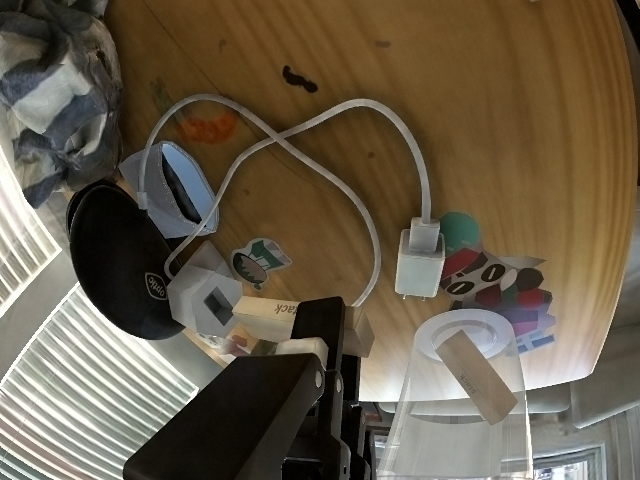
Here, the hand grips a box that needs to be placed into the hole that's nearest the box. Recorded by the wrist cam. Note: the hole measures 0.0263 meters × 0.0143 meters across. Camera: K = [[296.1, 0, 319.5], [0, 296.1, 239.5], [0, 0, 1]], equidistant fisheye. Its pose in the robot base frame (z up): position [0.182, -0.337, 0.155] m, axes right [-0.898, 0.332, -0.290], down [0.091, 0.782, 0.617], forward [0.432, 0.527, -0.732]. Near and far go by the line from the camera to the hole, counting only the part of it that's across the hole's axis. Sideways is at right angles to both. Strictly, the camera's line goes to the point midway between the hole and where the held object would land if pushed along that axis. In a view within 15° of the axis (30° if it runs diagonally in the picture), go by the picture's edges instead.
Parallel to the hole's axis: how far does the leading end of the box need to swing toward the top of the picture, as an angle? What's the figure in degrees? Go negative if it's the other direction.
7
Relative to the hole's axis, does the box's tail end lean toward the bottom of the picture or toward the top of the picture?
Up
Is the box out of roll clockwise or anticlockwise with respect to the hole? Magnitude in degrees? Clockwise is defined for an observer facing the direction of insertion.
0°
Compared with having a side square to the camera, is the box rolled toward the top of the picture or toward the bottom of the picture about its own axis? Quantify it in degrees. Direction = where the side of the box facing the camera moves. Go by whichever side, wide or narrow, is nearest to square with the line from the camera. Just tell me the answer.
Up, 33°
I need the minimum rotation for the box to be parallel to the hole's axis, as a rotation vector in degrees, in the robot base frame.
[0, 8, -1]
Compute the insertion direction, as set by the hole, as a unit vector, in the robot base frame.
[0.97, 0.00, -0.24]
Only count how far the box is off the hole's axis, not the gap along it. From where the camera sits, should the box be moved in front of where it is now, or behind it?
behind
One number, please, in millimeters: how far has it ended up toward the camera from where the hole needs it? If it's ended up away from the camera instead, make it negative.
+2 mm
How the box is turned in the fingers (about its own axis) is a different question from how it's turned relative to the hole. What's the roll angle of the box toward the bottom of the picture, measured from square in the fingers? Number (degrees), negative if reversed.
-1
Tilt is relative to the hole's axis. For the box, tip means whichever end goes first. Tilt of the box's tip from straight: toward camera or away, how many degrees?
Toward, 2°
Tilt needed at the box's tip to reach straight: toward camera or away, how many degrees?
Away, 2°
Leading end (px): (247, 316)
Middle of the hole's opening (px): (220, 306)
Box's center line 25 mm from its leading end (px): (279, 322)
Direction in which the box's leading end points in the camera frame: [-0.86, 0.04, 0.52]
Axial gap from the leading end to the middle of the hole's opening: 31 mm
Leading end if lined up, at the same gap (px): (249, 317)
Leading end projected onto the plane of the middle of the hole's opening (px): (218, 305)
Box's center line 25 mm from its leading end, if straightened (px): (276, 327)
